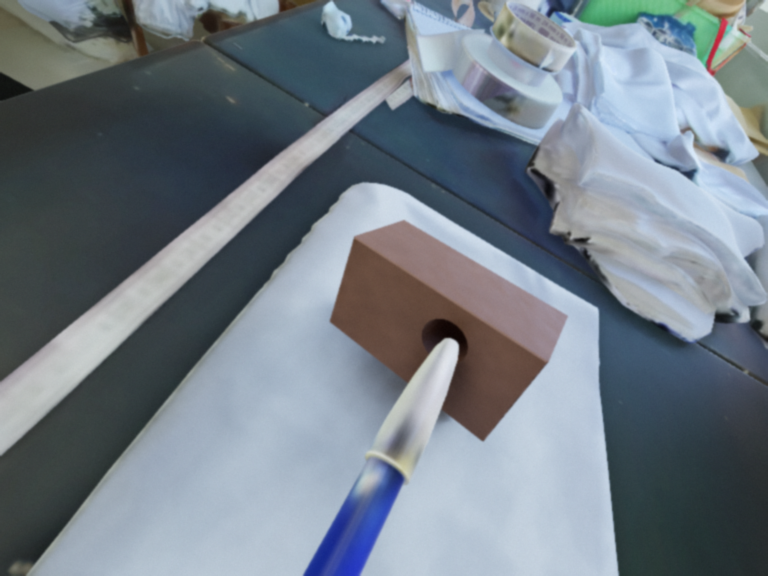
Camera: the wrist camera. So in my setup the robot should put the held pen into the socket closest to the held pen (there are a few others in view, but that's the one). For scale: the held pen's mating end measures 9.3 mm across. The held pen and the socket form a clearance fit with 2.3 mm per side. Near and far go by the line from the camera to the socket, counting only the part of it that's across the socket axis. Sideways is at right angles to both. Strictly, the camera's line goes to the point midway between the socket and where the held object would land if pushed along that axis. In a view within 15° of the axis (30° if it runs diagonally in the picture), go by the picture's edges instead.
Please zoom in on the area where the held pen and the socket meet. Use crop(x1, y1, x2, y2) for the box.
crop(350, 250, 560, 460)
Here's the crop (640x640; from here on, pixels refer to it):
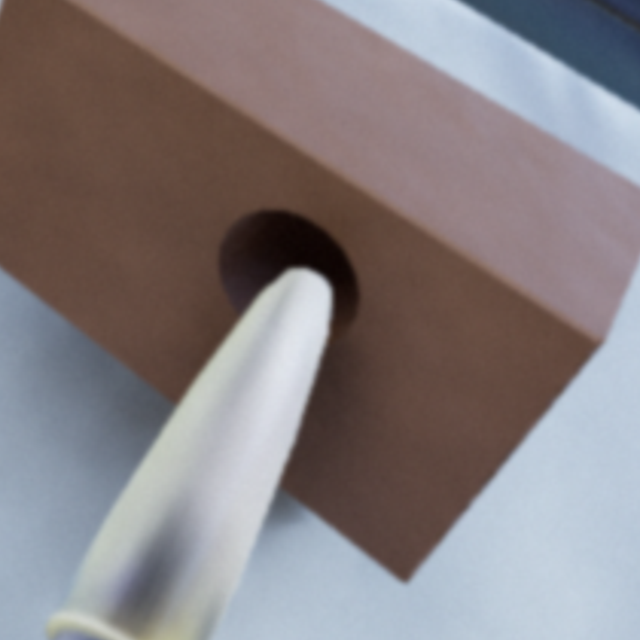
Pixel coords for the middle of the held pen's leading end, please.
[309, 282]
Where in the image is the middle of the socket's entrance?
[286, 280]
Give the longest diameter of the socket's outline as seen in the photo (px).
156 px
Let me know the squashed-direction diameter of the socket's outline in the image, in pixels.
120 px
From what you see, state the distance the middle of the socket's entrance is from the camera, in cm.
10.1 cm
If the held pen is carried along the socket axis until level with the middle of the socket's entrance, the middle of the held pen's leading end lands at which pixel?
[325, 266]
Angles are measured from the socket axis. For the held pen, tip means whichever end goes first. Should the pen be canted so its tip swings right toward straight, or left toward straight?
Right
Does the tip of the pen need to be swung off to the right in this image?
Yes.
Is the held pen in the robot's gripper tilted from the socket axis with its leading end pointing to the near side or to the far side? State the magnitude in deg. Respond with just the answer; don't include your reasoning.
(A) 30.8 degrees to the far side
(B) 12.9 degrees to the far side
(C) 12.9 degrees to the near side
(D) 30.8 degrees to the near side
C
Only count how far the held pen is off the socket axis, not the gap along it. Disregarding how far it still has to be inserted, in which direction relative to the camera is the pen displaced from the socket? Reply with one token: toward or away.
toward
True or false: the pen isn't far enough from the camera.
True
